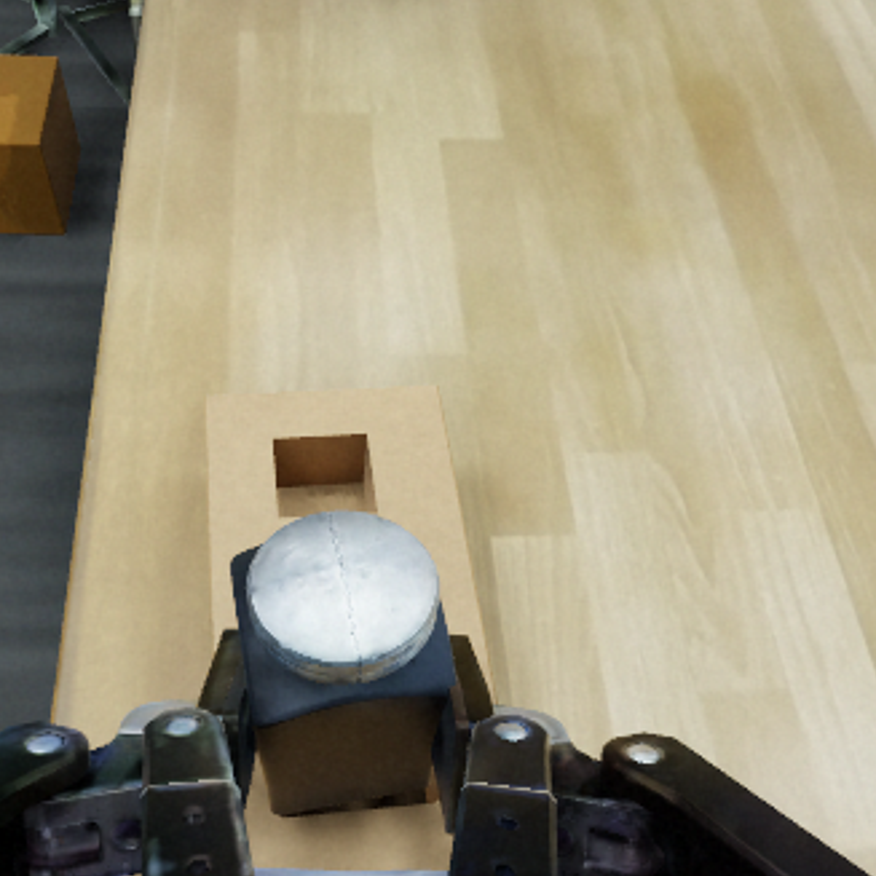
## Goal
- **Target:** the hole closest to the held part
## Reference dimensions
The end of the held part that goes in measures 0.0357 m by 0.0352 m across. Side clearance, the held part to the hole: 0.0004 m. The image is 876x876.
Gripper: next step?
Turn the held part 5° clockwise, as seen from its back end. Shift the held part 3.0 mm right. Then slide it straight in.

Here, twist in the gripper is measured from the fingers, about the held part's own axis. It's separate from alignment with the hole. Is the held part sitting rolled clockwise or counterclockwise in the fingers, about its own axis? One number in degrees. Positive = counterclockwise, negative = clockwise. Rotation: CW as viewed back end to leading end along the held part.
12
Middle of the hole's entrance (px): (350, 731)
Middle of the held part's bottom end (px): (338, 727)
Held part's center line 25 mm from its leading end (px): (341, 683)
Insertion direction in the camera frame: [-0.07, 0.48, 0.87]
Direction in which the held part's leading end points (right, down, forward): [-0.07, 0.49, 0.87]
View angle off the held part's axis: 21°
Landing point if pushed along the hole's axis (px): (337, 729)
